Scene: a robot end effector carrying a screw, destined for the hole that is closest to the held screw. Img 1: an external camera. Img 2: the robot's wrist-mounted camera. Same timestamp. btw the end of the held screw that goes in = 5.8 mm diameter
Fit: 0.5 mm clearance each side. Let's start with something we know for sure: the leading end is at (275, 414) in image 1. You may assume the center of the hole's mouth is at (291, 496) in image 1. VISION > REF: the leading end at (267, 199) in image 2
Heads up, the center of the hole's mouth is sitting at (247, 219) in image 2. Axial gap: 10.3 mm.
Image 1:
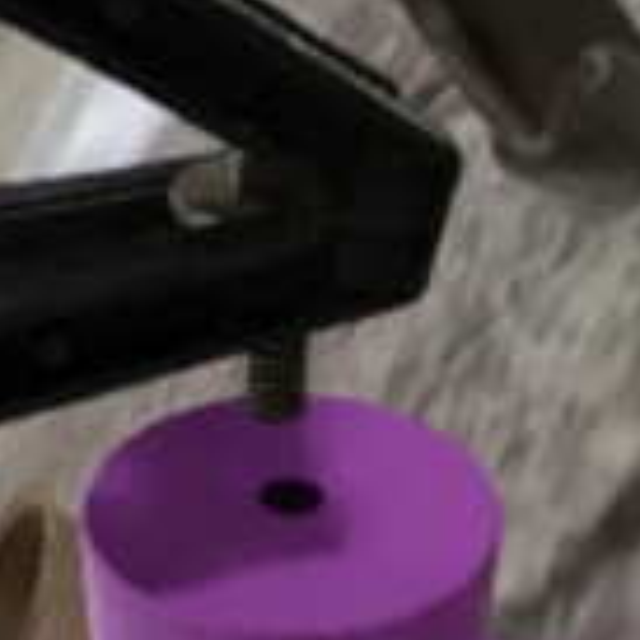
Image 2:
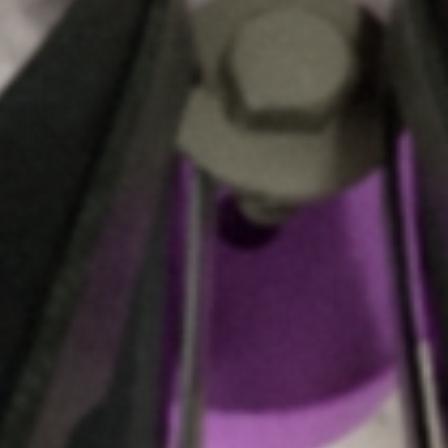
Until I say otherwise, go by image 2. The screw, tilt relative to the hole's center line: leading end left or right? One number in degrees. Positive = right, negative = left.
0
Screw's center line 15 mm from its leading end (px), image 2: (279, 127)
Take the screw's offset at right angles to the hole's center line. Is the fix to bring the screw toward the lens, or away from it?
Away from the lens, 1.8 mm.
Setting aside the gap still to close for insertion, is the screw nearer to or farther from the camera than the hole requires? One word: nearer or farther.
nearer
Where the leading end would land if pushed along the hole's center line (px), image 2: (262, 237)
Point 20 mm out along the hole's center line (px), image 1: (295, 312)
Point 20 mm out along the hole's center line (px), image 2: (257, 136)
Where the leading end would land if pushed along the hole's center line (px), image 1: (274, 506)
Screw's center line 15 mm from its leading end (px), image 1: (281, 267)
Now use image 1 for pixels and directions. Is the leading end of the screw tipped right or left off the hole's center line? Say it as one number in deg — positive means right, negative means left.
-1
